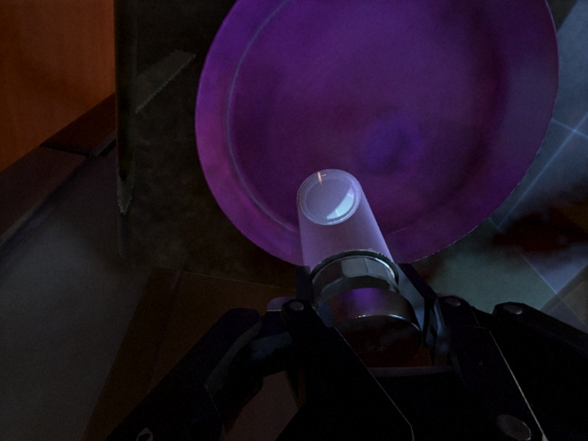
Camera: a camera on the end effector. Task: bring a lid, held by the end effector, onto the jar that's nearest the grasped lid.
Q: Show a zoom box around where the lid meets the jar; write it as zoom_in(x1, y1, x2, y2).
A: zoom_in(280, 200, 450, 370)
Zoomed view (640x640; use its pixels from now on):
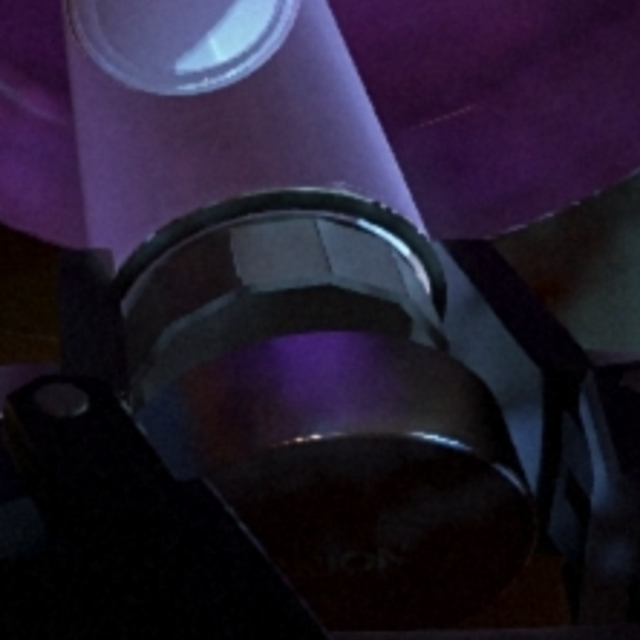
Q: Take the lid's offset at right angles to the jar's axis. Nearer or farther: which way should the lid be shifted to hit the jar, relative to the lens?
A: Nearer
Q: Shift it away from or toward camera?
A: Toward
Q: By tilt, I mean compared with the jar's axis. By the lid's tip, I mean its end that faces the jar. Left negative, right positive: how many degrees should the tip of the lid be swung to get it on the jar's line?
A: -2°
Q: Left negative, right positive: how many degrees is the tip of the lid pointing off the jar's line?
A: 2°
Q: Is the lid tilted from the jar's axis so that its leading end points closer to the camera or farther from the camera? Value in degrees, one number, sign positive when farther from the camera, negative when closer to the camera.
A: -2
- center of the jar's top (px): (290, 391)
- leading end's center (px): (307, 459)
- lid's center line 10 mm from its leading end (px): (325, 539)
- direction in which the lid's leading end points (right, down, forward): [-0.03, -0.61, 0.79]
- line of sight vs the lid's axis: 56°
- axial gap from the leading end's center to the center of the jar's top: 7.8 mm
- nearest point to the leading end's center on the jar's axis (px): (304, 446)
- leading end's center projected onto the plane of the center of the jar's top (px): (292, 403)
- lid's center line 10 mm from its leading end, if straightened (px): (327, 537)
